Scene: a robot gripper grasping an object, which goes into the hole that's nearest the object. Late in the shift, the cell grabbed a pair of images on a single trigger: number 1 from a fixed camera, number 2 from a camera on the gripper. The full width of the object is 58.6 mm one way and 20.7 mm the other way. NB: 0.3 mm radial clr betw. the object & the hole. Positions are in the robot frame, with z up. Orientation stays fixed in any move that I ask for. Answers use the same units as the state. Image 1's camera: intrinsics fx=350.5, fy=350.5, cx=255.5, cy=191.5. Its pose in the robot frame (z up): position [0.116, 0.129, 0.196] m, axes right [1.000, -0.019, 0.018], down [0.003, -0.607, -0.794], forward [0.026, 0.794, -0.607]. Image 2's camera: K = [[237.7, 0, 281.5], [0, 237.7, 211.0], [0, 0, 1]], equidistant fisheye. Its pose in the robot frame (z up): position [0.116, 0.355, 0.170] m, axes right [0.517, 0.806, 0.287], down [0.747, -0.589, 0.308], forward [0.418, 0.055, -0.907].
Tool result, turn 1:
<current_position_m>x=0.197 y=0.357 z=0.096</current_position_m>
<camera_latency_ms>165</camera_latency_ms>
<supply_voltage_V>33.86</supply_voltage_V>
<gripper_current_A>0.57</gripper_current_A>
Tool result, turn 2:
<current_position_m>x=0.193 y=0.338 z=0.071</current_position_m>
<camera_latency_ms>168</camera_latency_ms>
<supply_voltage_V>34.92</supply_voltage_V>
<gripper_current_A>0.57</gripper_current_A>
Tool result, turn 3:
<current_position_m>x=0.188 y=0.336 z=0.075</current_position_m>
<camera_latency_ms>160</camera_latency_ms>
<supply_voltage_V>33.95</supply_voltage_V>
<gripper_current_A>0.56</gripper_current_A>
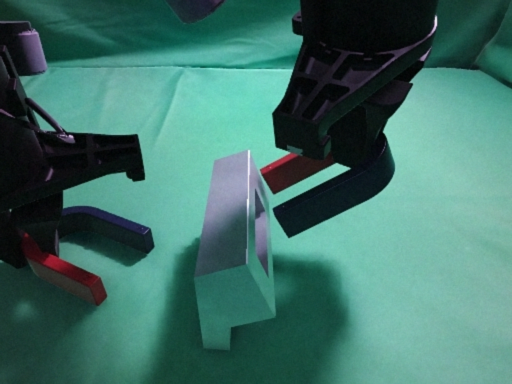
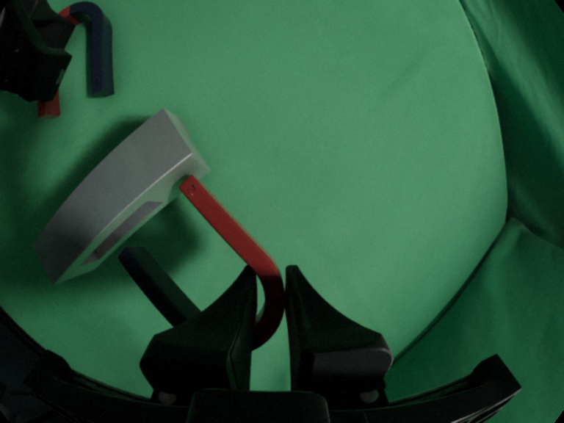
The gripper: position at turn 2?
x=0.193 y=0.338 z=0.071
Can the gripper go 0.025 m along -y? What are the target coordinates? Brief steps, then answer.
Now at x=0.188 y=0.336 z=0.075
Move by x=0.000 y=-0.025 z=0.000
x: 0.188 + 0.000 = 0.188
y: 0.336 - 0.025 = 0.311
z: 0.075 + 0.000 = 0.075
Final answer: x=0.188 y=0.311 z=0.075
